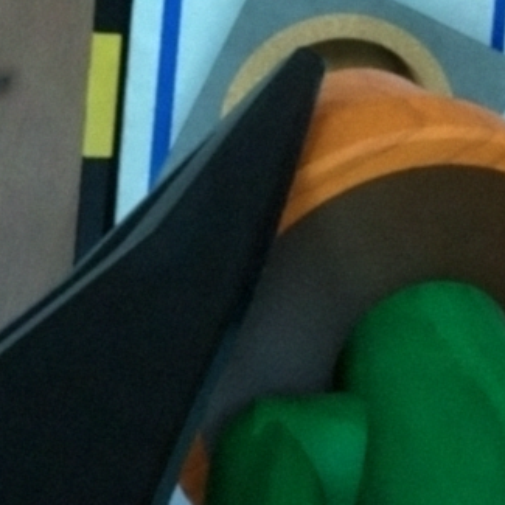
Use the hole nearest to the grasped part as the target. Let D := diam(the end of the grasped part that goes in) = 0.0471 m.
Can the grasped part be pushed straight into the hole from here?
Not yet. Swing the grasped part's back end 6.4° closer to the camera, pivoting on its leading end. Then slide it straight in.
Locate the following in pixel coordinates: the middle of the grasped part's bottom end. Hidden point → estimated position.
[355, 163]
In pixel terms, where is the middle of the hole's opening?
[343, 132]
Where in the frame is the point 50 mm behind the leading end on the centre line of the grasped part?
[412, 328]
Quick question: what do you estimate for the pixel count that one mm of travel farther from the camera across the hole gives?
3.6
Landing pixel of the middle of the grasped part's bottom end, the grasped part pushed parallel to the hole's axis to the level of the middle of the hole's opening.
[345, 136]
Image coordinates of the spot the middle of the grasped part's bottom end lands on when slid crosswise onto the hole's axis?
[352, 158]
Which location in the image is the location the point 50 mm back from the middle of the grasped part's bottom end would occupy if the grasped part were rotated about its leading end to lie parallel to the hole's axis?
[399, 291]
